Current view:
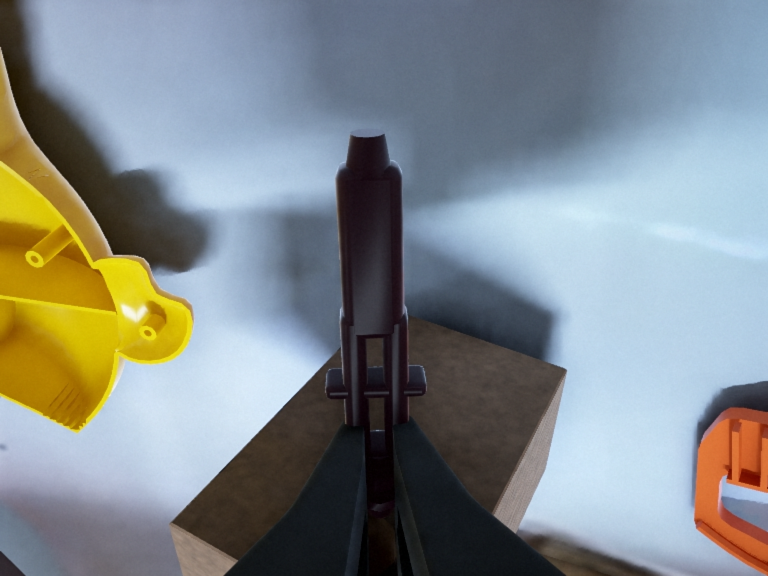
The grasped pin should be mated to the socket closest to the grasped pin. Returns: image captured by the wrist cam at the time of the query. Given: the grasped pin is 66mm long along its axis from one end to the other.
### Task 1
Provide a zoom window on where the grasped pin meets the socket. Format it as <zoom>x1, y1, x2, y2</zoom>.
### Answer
<zoom>180, 236, 520, 576</zoom>
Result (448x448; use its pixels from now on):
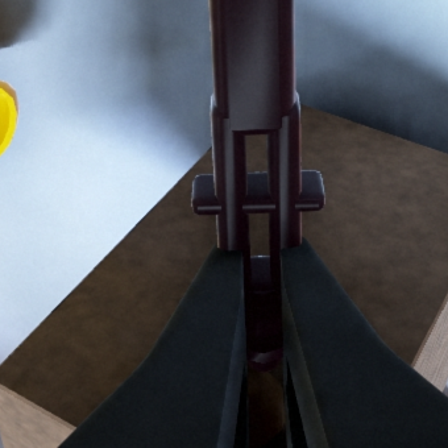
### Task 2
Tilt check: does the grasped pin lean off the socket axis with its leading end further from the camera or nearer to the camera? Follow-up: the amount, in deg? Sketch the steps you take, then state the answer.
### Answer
If it were straight, the grasped pin would be seen about 37° from end-on
It's seen about 47° from end-on
Its tail end leans 47 - 37 = 10° further from the camera, so its leading end points nearer to the camera
Final answer: 10° nearer
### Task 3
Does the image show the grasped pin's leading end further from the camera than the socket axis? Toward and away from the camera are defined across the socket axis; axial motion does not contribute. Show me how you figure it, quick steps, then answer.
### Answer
Leading end at (263,366), socket at (239,405)
Gap along the axis ≈ 2.5 mm
Pushed straight in, it lands at (263,377)
Its miss has a component of 27.7 px further from the camera
Scale that way ≈ 6.6 px/mm
Offset = 27.7 / 6.6 = 4.2 mm
Final answer: Yes
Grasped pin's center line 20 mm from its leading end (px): (259,240)
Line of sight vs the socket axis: 34°
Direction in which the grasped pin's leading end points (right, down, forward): [0.02, 0.91, 0.42]
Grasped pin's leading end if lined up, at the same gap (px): (239,394)
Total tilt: 10°
